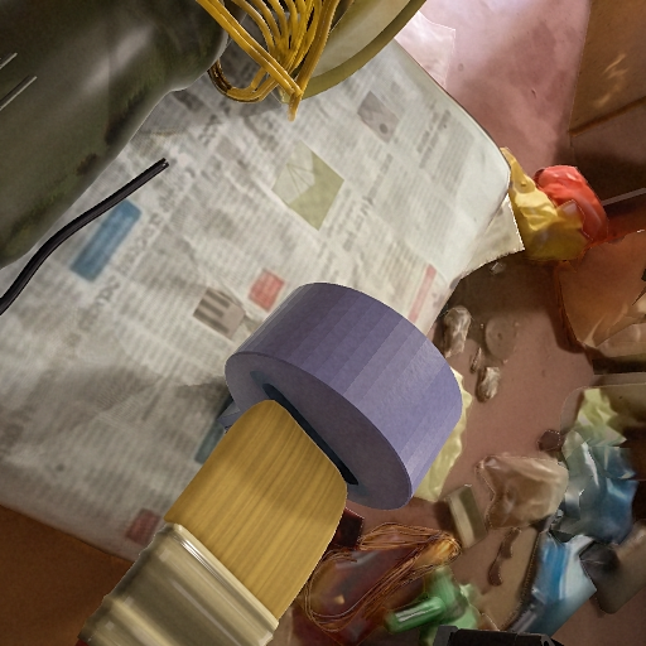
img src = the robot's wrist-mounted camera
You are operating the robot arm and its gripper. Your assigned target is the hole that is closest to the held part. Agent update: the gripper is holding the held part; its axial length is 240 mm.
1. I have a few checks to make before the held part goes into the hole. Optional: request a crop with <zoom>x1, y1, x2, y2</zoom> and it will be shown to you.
<zoom>40, 256, 430, 646</zoom>
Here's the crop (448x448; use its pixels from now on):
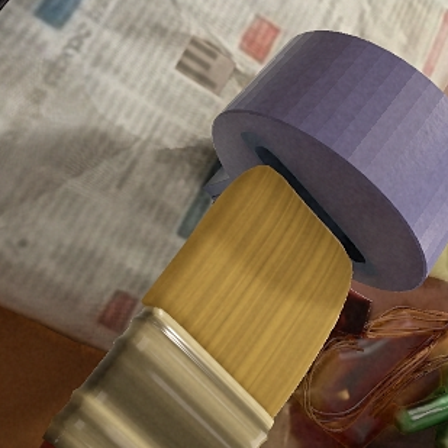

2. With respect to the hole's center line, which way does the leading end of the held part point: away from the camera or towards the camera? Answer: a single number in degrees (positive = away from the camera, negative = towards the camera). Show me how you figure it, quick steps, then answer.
If it were straight, the held part would be seen about 69° from end-on
It's seen about 62° from end-on
Its tail end leans 69 - 62 = 7° towards the camera, so its leading end points away from the camera
Answer: 7

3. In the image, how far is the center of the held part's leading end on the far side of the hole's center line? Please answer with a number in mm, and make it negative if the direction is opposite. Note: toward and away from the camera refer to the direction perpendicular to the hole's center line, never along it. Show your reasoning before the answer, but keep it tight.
Leading end at [312, 211], hole at [311, 206]
Gap along the axis ≈ 3.2 mm
Pushed straight in, it lands at [317, 204]
Its miss has a component of 5.4 px towards the camera
Scale that way ≈ 1.03 px/mm
Offset = 5.4 / 1.03 = 5.2 mm
Answer: -5.2

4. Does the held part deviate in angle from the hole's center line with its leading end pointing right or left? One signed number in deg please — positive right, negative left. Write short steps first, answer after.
Leading end at [312, 211]
50 mm back along its center line: [227, 333]
If it were straight, that would be at [219, 332]
The difference has a component of 7.0 px right
At about 3.27 px/mm, that's 7.0 / 3.27 = 2.1 mm
Its tail end leans asin(2.1 / 50) = 2° that way, so its leading end points left
Answer: -2
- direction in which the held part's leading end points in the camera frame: [0.50, -0.62, 0.61]
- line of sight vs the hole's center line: 69°
